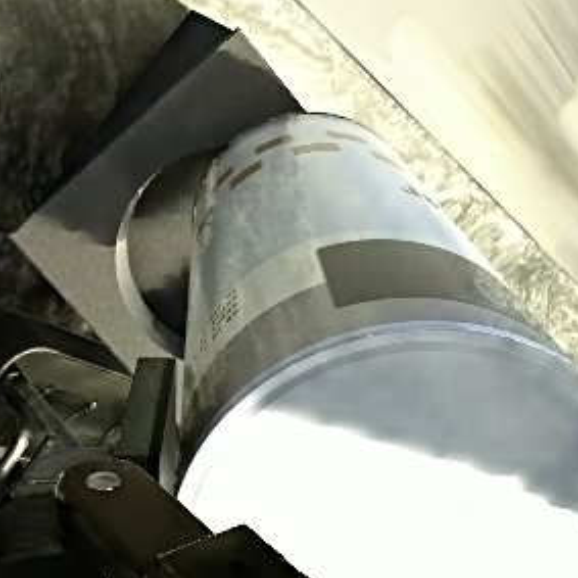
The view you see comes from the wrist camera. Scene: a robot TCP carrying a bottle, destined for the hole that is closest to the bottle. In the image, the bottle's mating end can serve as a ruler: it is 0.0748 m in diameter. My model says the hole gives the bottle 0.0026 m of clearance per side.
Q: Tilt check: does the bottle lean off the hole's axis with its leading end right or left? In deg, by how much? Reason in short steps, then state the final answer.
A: Leading end at [304, 226]
50 mm back along its center line: [320, 276]
If it were straight, that would be at [311, 251]
The difference has a component of 10.5 px right
At about 3.59 px/mm, that's 10.5 / 3.59 = 2.9 mm
Its tail end leans asin(2.9 / 50) = 3° that way, so its leading end points left
So: 3° left
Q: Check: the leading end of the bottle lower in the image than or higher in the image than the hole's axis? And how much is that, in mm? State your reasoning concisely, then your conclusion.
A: Leading end at [304, 226], hole at [226, 262]
Gap along the axis ≈ 16.9 mm
Pushed straight in, it lands at [302, 219]
Its miss has a component of 44.0 px up in the image
Scale that way ≈ 2.83 px/mm
Offset = 44.0 / 2.83 = 15.5 mm
So: 15.5 mm higher
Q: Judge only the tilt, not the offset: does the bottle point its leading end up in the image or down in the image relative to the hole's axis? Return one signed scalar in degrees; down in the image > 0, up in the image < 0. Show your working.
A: Leading end at [304, 226]
50 mm back along its center line: [320, 276]
If it were straight, that would be at [311, 251]
The difference has a component of 25.6 px down in the image
At about 3.52 px/mm, that's 25.6 / 3.52 = 7.3 mm
Its tail end leans asin(7.3 / 50) = 8° that way, so its leading end points up in the image
So: -8
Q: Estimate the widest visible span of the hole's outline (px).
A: 225
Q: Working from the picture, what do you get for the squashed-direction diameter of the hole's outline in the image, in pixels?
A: 221
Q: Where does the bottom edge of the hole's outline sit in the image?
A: [225, 370]
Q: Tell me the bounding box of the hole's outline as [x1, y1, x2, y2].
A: [115, 147, 340, 369]
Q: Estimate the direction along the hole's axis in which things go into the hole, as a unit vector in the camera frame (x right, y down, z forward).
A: [0.07, -0.27, 0.96]
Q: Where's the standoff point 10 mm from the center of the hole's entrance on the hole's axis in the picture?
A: [225, 267]
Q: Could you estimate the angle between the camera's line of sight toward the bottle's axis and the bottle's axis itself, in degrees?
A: 17
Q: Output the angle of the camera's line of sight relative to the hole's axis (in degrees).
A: 11
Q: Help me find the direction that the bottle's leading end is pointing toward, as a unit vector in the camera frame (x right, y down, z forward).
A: [0.01, -0.41, 0.91]
